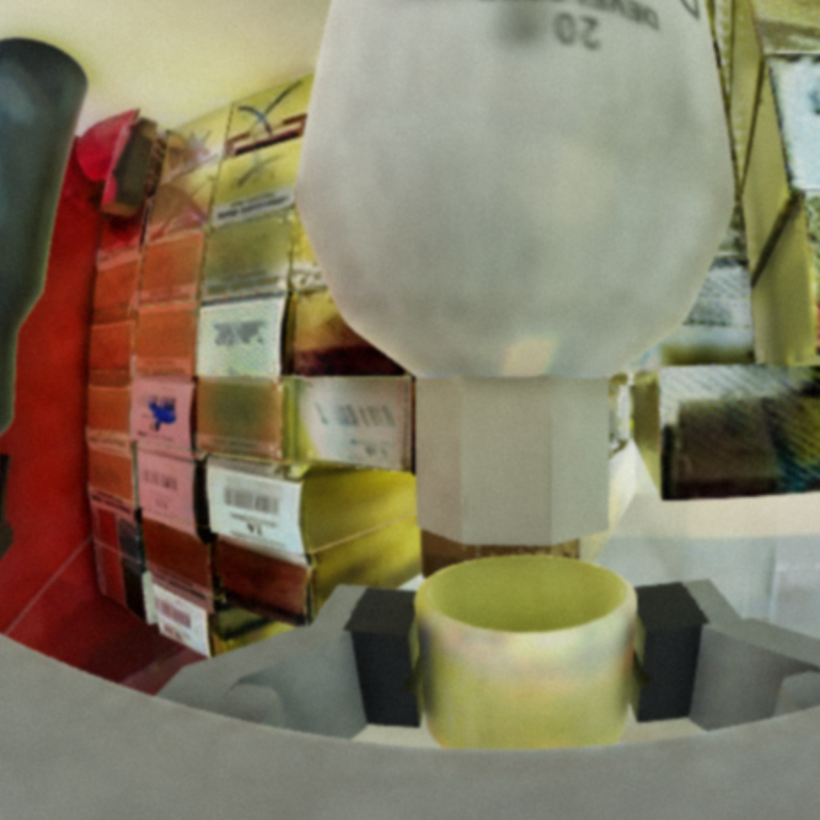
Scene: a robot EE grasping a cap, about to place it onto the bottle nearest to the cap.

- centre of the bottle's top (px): (514, 521)
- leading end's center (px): (525, 588)
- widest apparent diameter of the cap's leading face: 223 px
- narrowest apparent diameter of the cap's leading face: 86 px
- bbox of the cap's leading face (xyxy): [414, 552, 637, 639]
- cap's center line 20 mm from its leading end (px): (526, 693)
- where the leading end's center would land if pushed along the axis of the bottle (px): (525, 519)
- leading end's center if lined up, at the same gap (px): (515, 592)
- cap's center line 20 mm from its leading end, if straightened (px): (526, 696)

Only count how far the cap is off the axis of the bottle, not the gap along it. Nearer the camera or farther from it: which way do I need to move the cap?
Nearer the camera.

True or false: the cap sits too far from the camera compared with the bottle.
True

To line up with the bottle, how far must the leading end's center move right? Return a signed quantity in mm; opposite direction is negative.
-1.6

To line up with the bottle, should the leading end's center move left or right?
left

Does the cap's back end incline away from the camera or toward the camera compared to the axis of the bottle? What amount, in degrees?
away, 3°
